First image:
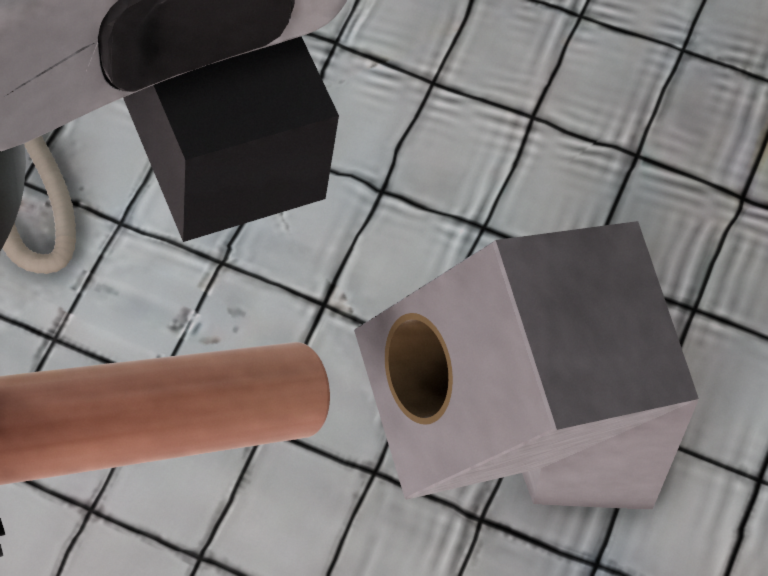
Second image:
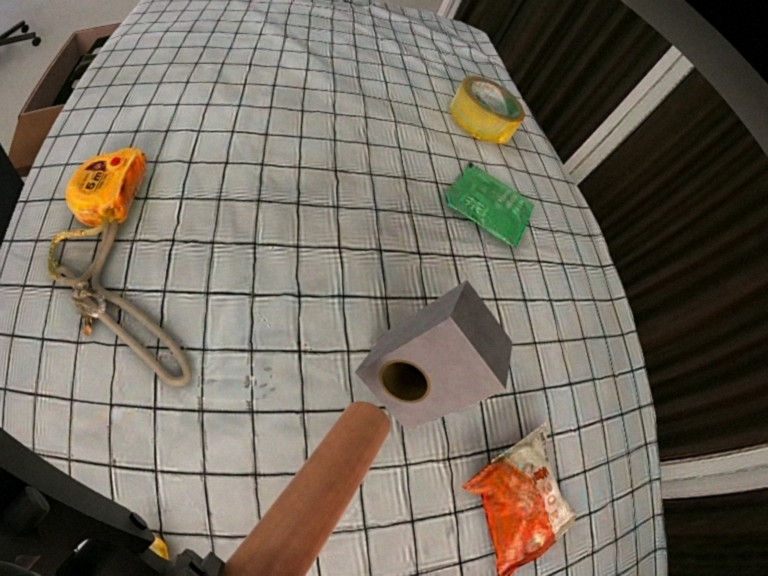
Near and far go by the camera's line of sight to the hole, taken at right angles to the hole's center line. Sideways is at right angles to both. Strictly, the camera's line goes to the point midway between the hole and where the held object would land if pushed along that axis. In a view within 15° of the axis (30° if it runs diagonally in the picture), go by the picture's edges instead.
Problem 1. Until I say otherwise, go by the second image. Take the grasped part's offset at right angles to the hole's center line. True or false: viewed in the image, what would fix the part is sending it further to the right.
True
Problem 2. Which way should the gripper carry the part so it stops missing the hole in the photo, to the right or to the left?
It should carry it to the right.
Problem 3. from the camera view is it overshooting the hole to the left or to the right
to the left
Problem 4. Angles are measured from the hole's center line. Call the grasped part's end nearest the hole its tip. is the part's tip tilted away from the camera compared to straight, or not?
yes
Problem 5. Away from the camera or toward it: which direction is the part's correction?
Toward the camera.
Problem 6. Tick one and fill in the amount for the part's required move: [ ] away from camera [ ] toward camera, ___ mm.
Toward camera, 8.6 mm
